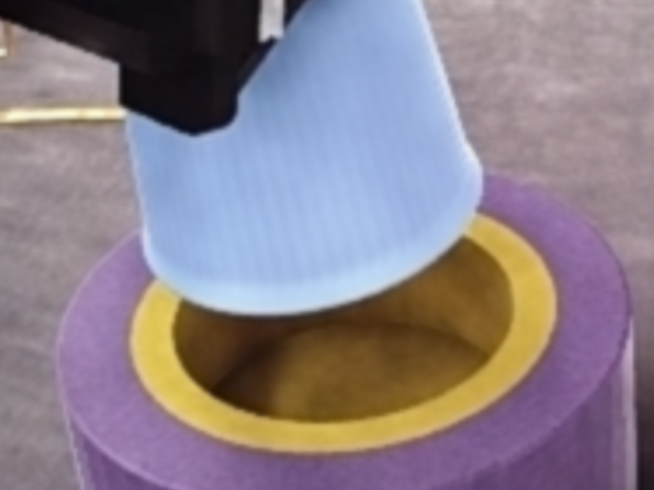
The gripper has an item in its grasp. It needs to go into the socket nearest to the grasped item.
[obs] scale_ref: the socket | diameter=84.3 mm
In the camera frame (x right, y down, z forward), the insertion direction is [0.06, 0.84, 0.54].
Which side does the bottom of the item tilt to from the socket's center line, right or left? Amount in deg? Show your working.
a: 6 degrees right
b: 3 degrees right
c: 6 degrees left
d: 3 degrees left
Bottom at [313, 207]
30 mm back along its center line: [286, 104]
If it were straight, that would be at [299, 101]
The difference has a component of 12.9 px left
At about 4.28 px/mm, that's 12.9 / 4.28 = 3.0 mm
Its top leans asin(3.0 / 30) = 6° that way, so its bottom points right
So: a
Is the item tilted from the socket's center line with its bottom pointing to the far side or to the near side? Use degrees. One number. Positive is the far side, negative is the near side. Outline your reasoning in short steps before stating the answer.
If it were straight, the item would be seen about 57° from end-on
It's seen about 56° from end-on
Its top leans 57 - 56 = 1° to the near side, so its bottom points to the far side
So: 1
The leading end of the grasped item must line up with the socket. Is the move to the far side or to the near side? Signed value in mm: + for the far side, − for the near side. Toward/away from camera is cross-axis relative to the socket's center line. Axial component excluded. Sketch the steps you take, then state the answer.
Bottom at [313, 207], socket at [343, 311]
Gap along the axis ≈ 25.1 mm
Pushed straight in, it lands at [323, 291]
Its miss has a component of 22.7 px to the far side
Scale that way ≈ 2.38 px/mm
Offset = 22.7 / 2.38 = 9.5 mm
So: -9.5
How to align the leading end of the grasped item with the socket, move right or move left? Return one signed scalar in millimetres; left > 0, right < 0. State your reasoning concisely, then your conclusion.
Bottom at [313, 207], socket at [343, 311]
Gap along the axis ≈ 25.1 mm
Pushed straight in, it lands at [323, 291]
Its miss has a component of 17.4 px left
Scale that way ≈ 4.05 px/mm
Offset = 17.4 / 4.05 = 4.3 mm
So: -4.3
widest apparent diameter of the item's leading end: 346 px
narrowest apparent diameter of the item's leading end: 192 px
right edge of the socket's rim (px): [512, 289]
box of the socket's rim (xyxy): [173, 215, 514, 422]
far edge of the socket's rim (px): [331, 217]
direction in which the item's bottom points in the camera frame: [0.16, 0.82, 0.55]
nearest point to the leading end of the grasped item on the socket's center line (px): [333, 227]
